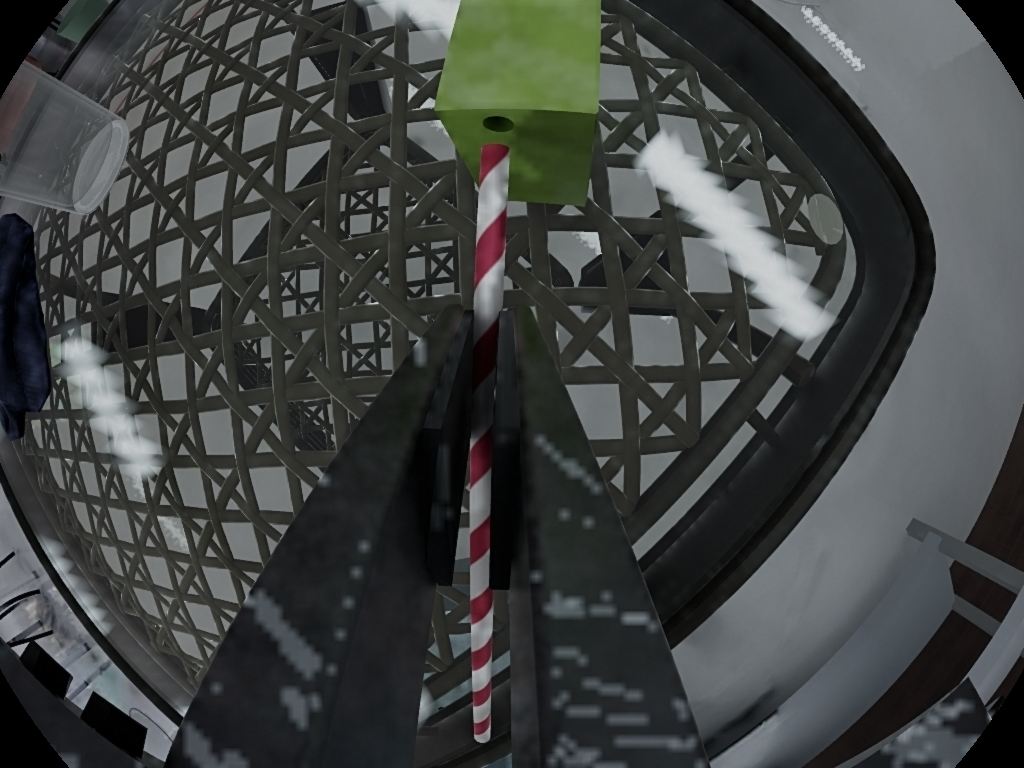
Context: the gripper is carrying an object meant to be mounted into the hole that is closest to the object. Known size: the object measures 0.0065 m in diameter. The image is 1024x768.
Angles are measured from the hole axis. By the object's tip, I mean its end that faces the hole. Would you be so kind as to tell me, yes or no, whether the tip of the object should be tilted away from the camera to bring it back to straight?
Yes
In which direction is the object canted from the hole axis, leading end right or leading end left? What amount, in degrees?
Left, 4°
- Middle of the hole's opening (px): [498, 124]
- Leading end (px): [495, 148]
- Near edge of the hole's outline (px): [499, 116]
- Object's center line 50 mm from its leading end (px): [486, 361]
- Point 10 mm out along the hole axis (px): [493, 159]
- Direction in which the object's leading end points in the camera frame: [0.04, -0.98, -0.19]
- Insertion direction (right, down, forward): [0.10, -0.99, -0.09]
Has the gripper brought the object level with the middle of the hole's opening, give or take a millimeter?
No
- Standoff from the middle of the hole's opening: 6.7 mm
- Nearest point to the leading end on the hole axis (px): [495, 147]
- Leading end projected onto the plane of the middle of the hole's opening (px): [498, 125]
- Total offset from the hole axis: 0.5 mm
